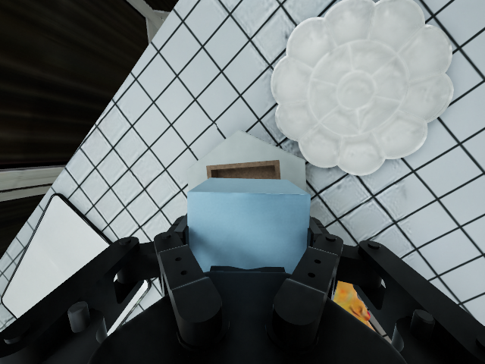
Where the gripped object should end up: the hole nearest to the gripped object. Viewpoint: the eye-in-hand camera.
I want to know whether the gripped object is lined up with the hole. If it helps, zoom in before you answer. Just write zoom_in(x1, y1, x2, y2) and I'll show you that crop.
zoom_in(160, 120, 330, 290)
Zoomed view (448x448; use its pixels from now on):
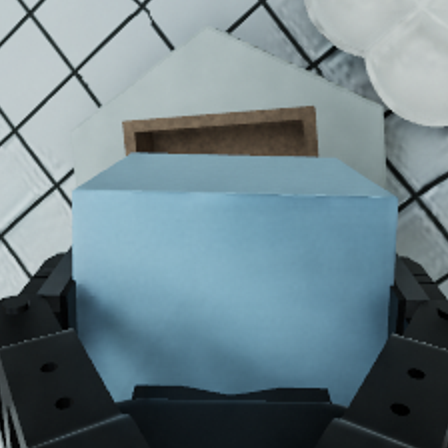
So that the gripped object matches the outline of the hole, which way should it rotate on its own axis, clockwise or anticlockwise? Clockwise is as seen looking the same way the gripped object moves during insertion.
Anticlockwise
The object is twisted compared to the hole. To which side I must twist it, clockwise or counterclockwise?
Counterclockwise
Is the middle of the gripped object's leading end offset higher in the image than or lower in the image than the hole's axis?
Lower
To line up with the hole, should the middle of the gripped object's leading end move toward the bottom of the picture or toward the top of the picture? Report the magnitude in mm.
Up, 5.2 mm
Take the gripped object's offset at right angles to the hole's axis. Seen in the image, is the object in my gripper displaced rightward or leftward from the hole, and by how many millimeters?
Rightward, 12.9 mm
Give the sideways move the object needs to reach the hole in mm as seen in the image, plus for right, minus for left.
-12.9 mm
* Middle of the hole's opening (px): [222, 210]
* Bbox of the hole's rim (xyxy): [133, 119, 315, 292]
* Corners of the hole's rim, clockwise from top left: [133, 132], [303, 119], [315, 292], [151, 292]
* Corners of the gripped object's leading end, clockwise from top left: [130, 152], [338, 157], [328, 352], [130, 346]
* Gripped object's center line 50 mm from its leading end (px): [231, 310]
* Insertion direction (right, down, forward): [0.23, -0.15, 0.96]
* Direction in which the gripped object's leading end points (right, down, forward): [0.02, -0.13, 0.99]
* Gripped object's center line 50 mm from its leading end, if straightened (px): [192, 311]
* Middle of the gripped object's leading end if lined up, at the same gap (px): [196, 237]
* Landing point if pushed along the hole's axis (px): [252, 224]
